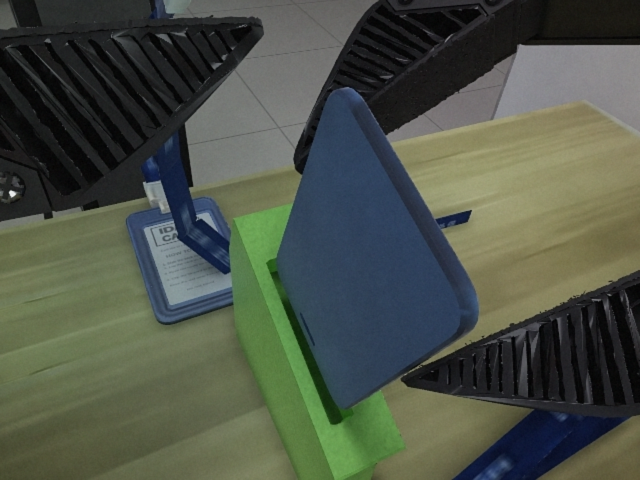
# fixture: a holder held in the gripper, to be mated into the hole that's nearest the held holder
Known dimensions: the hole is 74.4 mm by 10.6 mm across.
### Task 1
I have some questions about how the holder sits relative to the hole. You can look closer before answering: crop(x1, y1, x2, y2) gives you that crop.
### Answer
crop(90, 90, 480, 480)
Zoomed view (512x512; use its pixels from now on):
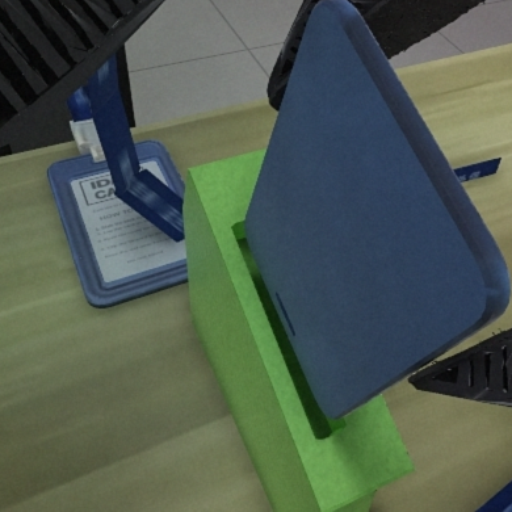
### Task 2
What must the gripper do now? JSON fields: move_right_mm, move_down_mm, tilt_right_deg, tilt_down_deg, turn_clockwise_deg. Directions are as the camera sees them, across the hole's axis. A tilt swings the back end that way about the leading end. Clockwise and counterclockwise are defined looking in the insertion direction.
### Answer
{"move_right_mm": -0.2, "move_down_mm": 0.2, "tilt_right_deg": 0, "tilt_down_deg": 1, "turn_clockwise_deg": 1}
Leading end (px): (287, 318)
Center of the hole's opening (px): (285, 321)
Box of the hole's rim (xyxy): [229, 215, 348, 442]
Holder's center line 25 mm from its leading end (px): (304, 292)
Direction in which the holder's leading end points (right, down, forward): [-0.21, 0.47, 0.86]
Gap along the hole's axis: 1.9 mm
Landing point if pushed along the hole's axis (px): (286, 320)
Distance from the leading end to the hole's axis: 0.3 mm
